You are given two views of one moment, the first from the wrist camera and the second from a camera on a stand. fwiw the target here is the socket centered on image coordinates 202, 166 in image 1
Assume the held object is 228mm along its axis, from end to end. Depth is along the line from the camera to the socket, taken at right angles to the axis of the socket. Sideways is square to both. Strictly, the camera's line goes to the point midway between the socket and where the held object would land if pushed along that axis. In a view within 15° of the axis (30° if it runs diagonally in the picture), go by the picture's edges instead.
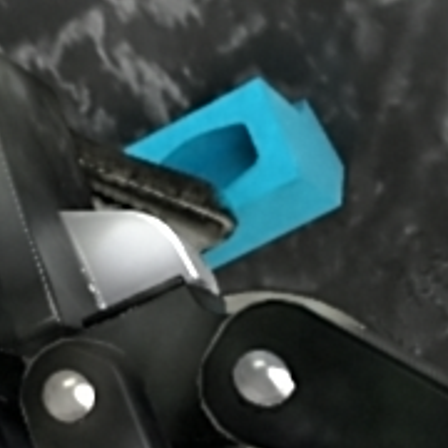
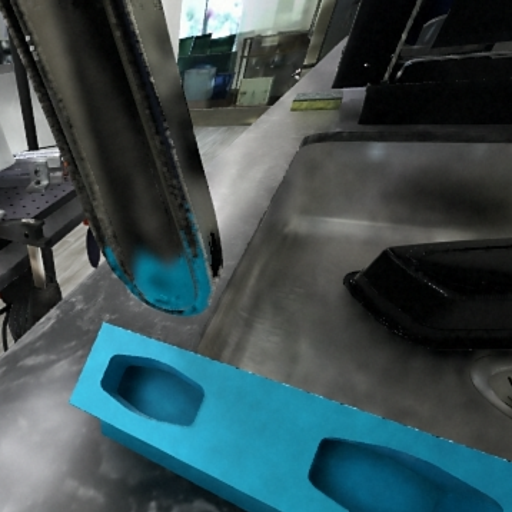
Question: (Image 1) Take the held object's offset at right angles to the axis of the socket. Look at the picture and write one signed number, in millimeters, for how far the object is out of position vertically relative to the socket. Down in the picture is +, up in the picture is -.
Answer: +13 mm
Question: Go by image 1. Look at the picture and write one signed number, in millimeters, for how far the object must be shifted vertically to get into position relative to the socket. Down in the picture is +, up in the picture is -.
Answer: -13 mm
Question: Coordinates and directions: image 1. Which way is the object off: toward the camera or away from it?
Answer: Toward the camera, 16 mm.
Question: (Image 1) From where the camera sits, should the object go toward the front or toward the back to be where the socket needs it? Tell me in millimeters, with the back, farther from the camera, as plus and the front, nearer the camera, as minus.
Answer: +16 mm
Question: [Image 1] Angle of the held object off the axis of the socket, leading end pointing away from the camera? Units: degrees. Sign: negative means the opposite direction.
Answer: +4
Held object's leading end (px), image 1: (208, 235)
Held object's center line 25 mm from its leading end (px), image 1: (162, 212)
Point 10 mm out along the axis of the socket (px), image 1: (183, 155)
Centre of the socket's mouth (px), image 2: (149, 387)
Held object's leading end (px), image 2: (174, 302)
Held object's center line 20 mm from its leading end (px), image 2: (158, 255)
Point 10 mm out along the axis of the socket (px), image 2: (141, 382)
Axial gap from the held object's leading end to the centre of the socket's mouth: 12 mm
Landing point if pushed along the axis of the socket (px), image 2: (179, 318)
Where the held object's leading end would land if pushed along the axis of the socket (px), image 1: (231, 246)
